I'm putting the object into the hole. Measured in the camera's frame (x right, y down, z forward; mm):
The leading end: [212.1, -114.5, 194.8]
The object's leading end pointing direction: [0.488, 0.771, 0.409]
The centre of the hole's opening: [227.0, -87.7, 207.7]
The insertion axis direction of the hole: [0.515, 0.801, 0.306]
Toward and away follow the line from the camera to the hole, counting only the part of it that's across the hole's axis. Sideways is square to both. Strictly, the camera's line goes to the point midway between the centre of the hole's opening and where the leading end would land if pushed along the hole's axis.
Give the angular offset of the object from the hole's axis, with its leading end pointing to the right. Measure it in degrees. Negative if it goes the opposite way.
-5.3
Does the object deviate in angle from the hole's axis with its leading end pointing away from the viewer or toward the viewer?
Away
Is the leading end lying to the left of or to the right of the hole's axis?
Right
